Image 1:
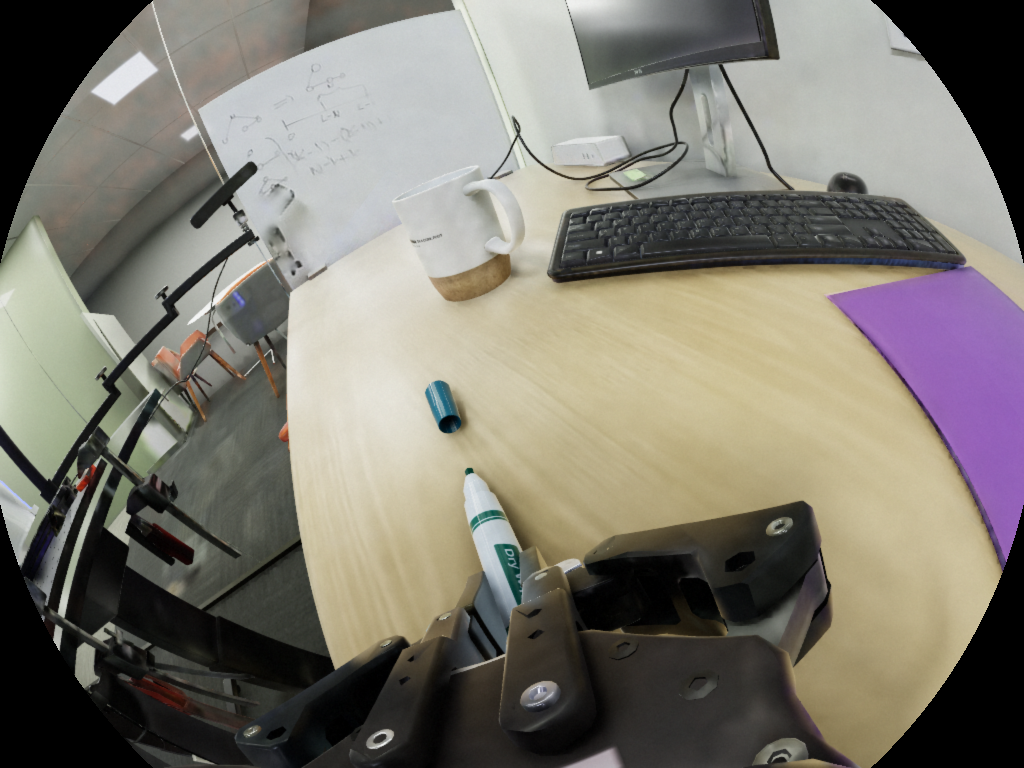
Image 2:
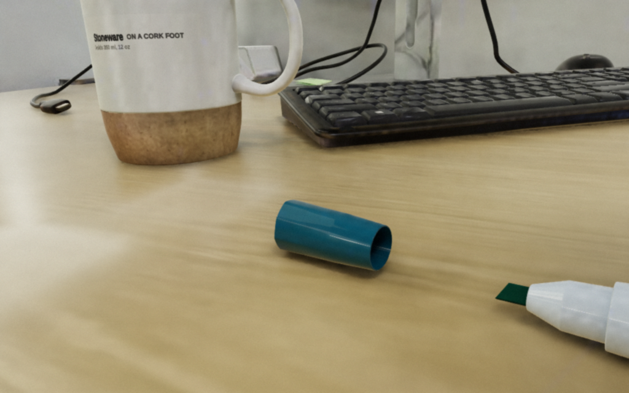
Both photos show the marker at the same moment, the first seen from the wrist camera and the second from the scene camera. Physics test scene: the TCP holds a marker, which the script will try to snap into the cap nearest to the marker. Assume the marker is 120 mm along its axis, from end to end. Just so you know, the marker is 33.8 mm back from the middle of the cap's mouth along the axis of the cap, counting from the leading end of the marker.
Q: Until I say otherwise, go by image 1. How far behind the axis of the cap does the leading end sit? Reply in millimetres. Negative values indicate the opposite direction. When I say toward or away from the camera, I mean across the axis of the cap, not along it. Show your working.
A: Image 1: leading end at (467, 469), cap at (449, 424)
Image 2: leading end at (497, 293), cap at (381, 248)
Let g be the gap along the axis, d the offset away from image 1's camera, and s the offset to the right in image 1
s ≈ 0.0 mm
In image 1 it looks 25.0 mm out along the axis: 0.65 g + 0.76 d = 25.0
In image 2 it looks 3.9 mm across the axis (down is positive): 0.95 d - 0.32 s = 3.9
Solving: g = 33.7 mm, d = 4.1 mm
Final answer: 4.1
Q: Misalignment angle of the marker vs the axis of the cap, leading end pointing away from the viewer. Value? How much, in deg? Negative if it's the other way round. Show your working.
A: If it were straight, the marker would be seen about 48° from end-on
It's seen about 45° from end-on
Its back end leans 48 - 45 = 3° toward the viewer, so its leading end points away from the viewer
Final answer: 3
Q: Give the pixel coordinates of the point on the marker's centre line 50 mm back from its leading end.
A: (496, 545)
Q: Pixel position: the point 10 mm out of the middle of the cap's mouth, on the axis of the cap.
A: (454, 435)
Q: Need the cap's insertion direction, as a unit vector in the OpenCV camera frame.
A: [-0.36, -0.52, 0.77]
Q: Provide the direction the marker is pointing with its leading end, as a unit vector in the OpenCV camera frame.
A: [-0.33, -0.49, 0.81]
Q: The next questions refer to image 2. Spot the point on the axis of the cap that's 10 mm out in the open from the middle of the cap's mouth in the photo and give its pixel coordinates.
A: (412, 256)
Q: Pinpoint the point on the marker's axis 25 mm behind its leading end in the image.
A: (612, 320)
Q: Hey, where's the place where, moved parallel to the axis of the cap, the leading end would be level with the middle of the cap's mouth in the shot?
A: (380, 261)
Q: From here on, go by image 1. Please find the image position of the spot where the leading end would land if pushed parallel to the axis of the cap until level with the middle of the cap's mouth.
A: (451, 429)
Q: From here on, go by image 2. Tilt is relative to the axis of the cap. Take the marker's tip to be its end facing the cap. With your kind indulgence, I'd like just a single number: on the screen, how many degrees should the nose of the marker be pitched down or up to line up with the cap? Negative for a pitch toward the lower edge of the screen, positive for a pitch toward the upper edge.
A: +2°
